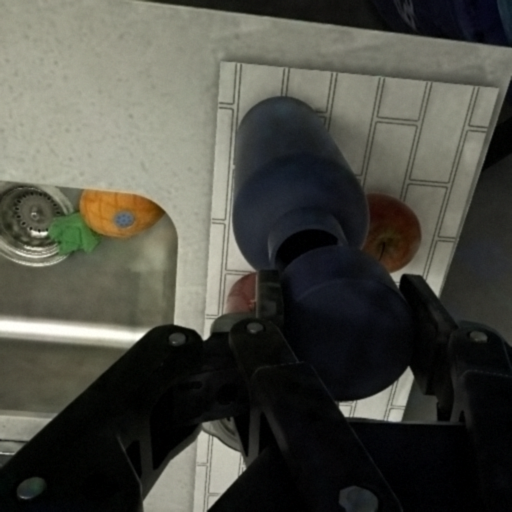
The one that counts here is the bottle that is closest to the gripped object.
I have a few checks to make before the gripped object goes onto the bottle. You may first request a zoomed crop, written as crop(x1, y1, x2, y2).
crop(170, 100, 450, 380)
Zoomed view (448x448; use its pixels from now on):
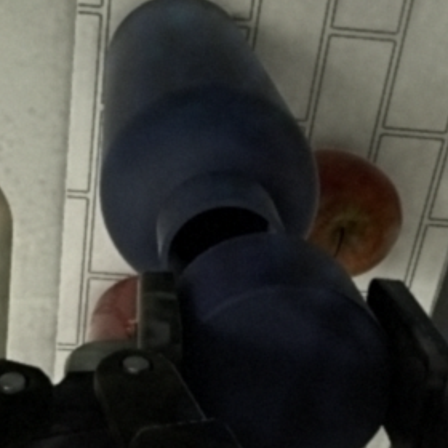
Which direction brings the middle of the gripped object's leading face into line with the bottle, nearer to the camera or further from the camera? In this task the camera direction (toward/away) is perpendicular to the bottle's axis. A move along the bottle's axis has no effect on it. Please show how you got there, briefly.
Leading end at (260, 323), bottle at (225, 259)
Gap along the axis ≈ 53.6 mm
Pushed straight on, it lands at (230, 218)
Its miss has a component of 37.9 px nearer to the camera
Scale that way ≈ 3.24 px/mm
Offset = 37.9 / 3.24 = 11.7 mm
Answer: Further
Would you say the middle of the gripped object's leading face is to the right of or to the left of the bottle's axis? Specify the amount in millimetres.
4.3 mm right
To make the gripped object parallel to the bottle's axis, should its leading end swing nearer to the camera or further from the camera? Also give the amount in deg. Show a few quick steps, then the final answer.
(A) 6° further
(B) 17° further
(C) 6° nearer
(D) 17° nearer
Leading end at (260, 323)
20 mm back along its center line: (275, 370)
If it were straight, that would be at (277, 378)
The difference has a component of 8.4 px nearer to the camera
At about 4.24 px/mm, that's 8.4 / 4.24 = 2.0 mm
Its rear end leans asin(2.0 / 20) = 6° that way, so its leading end points further from the camera
Answer: C
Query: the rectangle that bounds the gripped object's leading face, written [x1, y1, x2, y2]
[162, 230, 360, 408]
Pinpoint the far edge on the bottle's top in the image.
(240, 313)
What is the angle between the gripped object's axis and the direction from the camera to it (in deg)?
28
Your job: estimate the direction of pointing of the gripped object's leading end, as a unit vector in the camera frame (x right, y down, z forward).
[0.00, -0.36, 0.93]
